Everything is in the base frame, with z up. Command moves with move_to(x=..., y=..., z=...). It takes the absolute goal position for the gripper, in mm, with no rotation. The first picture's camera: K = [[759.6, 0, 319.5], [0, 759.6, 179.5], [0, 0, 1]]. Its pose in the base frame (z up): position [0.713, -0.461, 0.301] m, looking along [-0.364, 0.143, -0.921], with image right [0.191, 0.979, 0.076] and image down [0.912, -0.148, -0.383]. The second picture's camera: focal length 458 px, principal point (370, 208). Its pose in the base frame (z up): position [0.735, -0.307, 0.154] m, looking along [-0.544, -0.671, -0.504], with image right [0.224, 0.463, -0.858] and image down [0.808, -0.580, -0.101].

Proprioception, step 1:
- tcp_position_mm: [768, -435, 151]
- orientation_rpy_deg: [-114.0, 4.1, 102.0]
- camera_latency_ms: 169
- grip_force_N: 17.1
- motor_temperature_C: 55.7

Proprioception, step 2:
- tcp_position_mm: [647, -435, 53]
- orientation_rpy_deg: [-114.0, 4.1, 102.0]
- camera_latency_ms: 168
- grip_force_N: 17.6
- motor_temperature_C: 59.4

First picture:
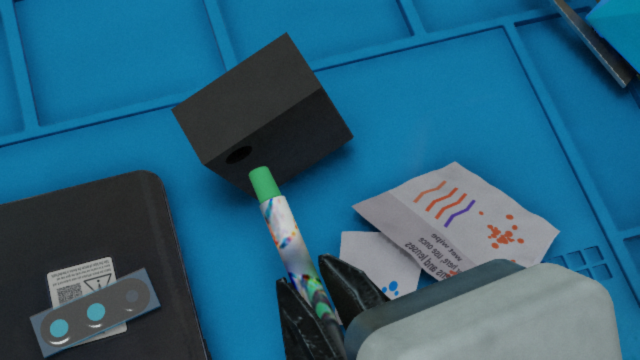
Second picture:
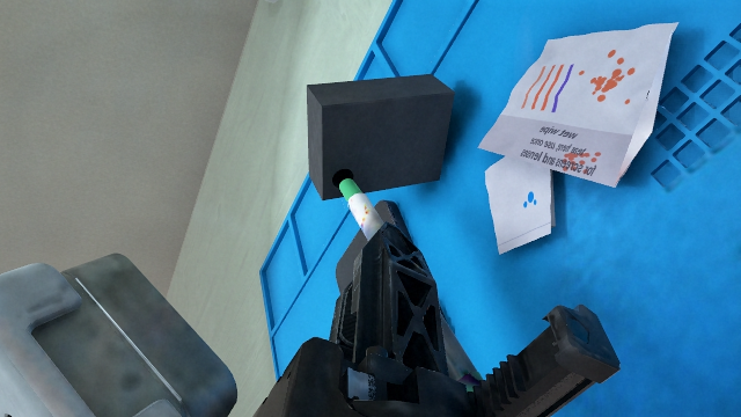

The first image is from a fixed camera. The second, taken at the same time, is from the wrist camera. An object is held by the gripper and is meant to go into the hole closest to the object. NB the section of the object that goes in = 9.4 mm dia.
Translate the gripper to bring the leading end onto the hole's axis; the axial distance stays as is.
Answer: move_to(x=648, y=-437, z=50)
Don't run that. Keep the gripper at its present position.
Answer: move_to(x=647, y=-435, z=53)
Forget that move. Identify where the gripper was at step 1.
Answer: [768, -435, 151]
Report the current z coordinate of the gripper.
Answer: 53
